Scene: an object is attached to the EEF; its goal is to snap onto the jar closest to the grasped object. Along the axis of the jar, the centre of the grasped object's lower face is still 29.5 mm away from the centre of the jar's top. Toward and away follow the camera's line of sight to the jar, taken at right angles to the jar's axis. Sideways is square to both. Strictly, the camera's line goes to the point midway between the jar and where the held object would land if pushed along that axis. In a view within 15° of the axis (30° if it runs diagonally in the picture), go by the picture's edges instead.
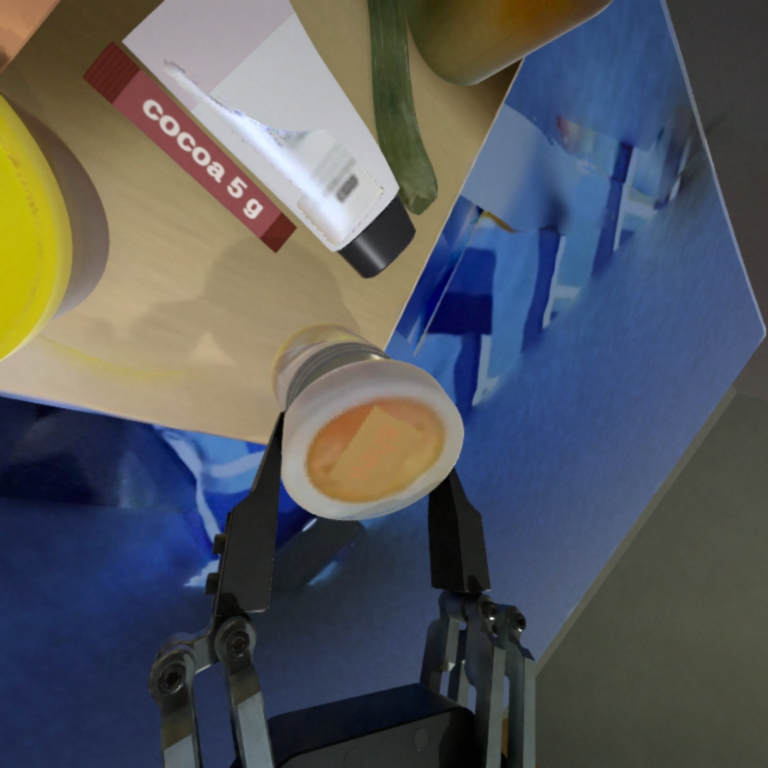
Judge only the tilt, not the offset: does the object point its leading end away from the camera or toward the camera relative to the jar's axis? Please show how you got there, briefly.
Leading end at (368, 433)
10 mm back along its center line: (374, 450)
If it were straight, that would be at (379, 446)
The difference has a component of 1.1 px away from the camera
At about 1.98 px/mm, that's 1.1 / 1.98 = 0.6 mm
Its back end leans asin(0.6 / 10) = 3° that way, so its leading end points toward the camera
Answer: Toward

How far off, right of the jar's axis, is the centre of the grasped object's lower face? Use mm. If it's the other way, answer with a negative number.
-1.7

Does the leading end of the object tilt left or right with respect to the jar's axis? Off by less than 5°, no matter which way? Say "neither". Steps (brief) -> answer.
Leading end at (368, 433)
10 mm back along its center line: (374, 450)
If it were straight, that would be at (379, 446)
The difference has a component of 6.2 px left
At about 2.65 px/mm, that's 6.2 / 2.65 = 2.3 mm
Its back end leans asin(2.3 / 10) = 13° that way, so its leading end points right
Answer: Right

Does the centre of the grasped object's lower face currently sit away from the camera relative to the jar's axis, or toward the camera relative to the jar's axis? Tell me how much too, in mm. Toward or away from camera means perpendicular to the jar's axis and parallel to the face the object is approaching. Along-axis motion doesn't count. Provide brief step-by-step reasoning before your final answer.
Leading end at (368, 433), jar at (355, 410)
Gap along the axis ≈ 29.5 mm
Pushed straight on, it lands at (344, 403)
Its miss has a component of 12.3 px toward the camera
Scale that way ≈ 1.72 px/mm
Offset = 12.3 / 1.72 = 7.2 mm
Answer: Toward, 7.2 mm

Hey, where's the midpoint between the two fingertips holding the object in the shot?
(367, 419)

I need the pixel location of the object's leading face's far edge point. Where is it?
(404, 475)

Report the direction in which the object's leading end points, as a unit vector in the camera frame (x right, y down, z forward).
[-0.27, -0.54, 0.80]

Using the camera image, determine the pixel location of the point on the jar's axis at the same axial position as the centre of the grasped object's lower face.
(380, 441)
